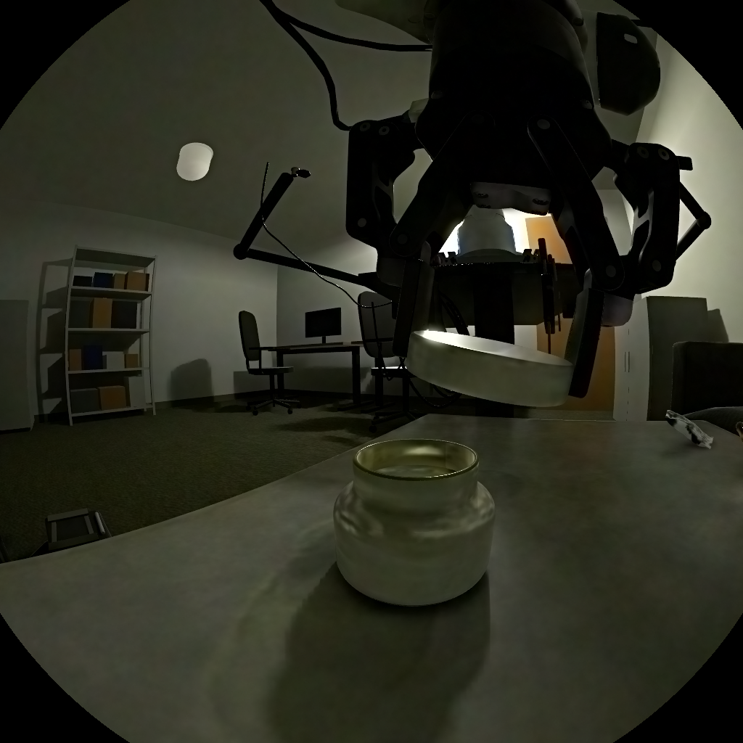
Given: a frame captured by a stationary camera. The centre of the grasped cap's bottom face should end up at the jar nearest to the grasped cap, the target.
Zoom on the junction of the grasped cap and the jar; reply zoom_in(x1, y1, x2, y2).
zoom_in(300, 240, 740, 680)
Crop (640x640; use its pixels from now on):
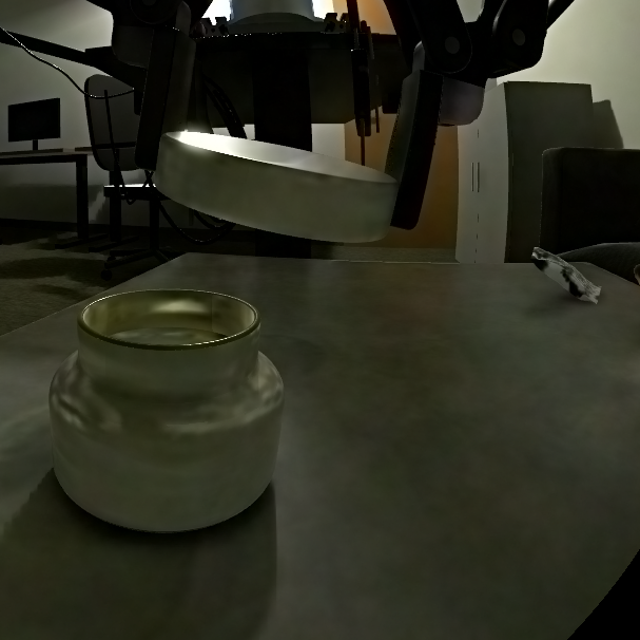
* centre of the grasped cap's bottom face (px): (272, 201)
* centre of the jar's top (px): (168, 312)
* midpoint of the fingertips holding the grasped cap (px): (270, 210)
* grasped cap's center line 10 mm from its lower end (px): (279, 164)
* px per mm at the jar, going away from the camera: 1.0
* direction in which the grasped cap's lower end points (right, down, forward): [-0.13, 0.97, 0.23]
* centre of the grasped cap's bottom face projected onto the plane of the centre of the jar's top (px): (266, 334)
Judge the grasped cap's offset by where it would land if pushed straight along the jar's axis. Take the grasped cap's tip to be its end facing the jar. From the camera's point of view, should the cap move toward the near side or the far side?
Toward the far side.
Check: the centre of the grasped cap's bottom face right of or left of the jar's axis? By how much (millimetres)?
30 mm right
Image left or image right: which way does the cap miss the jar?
Image right
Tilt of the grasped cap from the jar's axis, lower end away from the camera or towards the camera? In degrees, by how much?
8.3° away
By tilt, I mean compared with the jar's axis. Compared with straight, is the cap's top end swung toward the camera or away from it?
The top end is swung toward the camera.
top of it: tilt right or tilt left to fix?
left
